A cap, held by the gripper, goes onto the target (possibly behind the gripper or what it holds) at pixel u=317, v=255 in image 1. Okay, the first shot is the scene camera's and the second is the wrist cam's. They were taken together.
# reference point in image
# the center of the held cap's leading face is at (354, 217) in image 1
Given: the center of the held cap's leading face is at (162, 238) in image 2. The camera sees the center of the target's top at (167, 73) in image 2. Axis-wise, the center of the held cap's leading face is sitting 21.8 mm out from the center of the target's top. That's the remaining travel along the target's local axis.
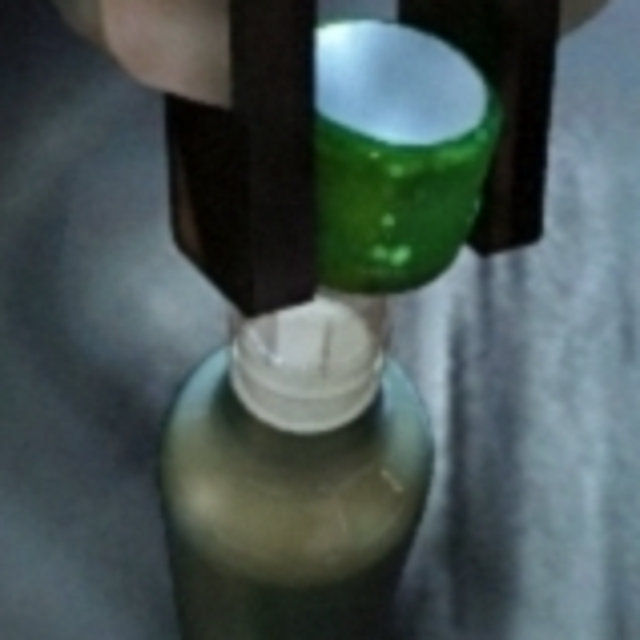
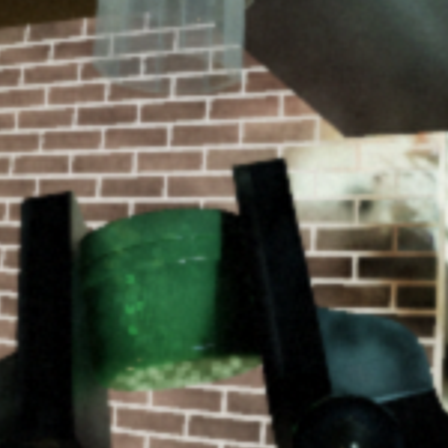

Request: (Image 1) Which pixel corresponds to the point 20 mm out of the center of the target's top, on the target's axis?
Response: (325, 168)
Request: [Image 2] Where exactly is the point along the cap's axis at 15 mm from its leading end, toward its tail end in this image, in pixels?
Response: (177, 341)
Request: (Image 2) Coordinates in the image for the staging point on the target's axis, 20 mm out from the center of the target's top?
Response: (158, 217)
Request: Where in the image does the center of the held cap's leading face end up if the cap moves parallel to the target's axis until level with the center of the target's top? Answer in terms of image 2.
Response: (171, 91)
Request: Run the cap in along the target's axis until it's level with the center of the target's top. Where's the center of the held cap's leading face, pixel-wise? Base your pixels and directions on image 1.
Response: (342, 308)
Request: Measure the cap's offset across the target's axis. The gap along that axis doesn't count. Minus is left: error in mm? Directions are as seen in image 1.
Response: 4 mm
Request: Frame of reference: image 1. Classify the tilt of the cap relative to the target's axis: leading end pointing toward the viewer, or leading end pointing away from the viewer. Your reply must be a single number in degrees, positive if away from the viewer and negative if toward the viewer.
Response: -15
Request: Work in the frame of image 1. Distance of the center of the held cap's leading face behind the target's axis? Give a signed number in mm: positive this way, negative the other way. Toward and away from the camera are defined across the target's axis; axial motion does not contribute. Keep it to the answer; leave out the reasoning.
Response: -7
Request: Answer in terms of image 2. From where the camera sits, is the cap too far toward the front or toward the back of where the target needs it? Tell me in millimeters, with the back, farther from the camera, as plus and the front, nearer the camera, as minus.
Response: +8 mm
